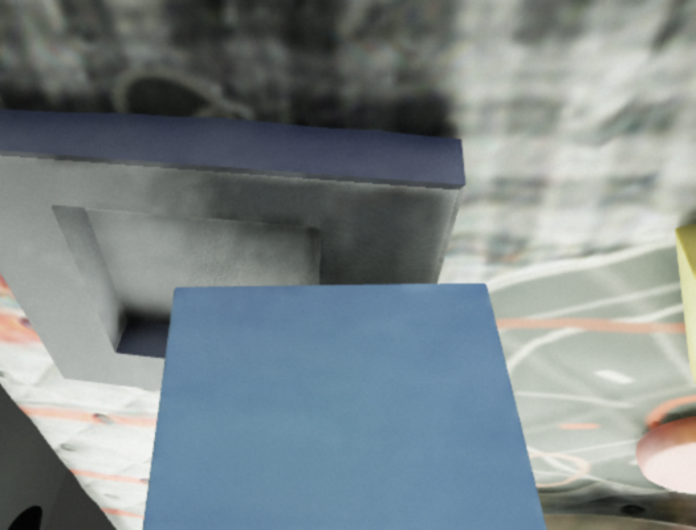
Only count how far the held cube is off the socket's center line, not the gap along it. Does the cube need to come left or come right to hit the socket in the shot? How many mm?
Left, 32 mm
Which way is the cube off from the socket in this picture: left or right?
right
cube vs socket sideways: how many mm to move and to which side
32 mm, left
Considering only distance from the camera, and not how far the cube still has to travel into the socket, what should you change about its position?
Move it farther from the camera
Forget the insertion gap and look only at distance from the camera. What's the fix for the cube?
Move it away from the camera.
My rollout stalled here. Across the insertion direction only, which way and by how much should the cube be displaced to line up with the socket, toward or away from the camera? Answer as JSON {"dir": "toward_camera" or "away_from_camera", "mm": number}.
{"dir": "away_from_camera", "mm": 7}
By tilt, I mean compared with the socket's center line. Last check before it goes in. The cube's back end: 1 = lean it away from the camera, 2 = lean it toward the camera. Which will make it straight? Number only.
2
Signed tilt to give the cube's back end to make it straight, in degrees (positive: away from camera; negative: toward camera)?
-3°
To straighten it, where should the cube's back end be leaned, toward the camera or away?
It should be leaned toward the camera.
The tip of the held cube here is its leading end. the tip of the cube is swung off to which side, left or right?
left
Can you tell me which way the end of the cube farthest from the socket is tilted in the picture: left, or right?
Right
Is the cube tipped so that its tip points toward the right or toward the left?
Its tip points toward the left.
